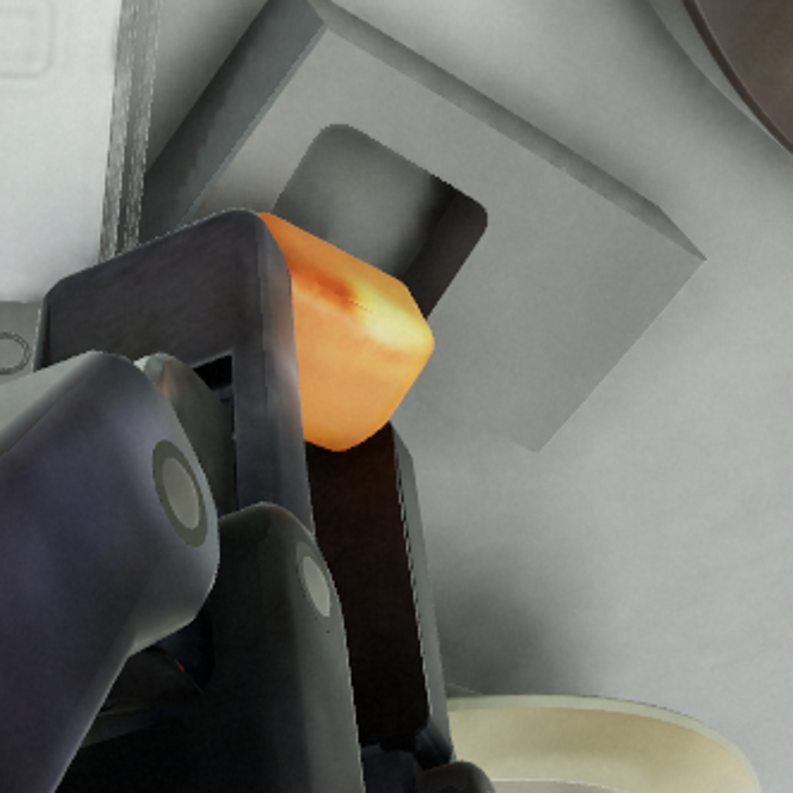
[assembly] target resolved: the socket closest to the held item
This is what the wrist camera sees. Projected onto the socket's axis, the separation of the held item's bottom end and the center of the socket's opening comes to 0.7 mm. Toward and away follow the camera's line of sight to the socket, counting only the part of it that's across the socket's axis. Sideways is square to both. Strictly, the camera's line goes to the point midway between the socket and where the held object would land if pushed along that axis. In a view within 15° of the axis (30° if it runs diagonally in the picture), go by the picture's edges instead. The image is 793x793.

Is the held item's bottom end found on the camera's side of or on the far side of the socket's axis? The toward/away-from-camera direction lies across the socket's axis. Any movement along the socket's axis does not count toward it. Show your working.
Leading end at (291, 300), socket at (371, 238)
Gap along the axis ≈ 0.7 mm
Pushed straight in, it lands at (289, 296)
Its miss has a component of 8.6 px away from the camera
Scale that way ≈ 7.82 px/mm
Offset = 8.6 / 7.82 = 1.1 mm
Final answer: Far side
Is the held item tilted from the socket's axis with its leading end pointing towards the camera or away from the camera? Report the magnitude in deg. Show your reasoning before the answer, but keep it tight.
If it were straight, the held item would be seen about 40° from end-on
It's seen about 40° from end-on
Its rear end leans 40 - 40 = 0°
Final answer: 0°
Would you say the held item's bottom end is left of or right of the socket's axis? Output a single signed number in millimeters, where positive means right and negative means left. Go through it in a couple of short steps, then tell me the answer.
Leading end at (291, 300), socket at (371, 238)
Gap along the axis ≈ 0.7 mm
Pushed straight in, it lands at (289, 296)
Its miss has a component of 100.3 px left
Scale that way ≈ 10.16 px/mm
Offset = 100.3 / 10.16 = 9.9 mm
Final answer: -9.9
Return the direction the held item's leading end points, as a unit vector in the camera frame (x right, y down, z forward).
[-0.25, -0.59, 0.77]
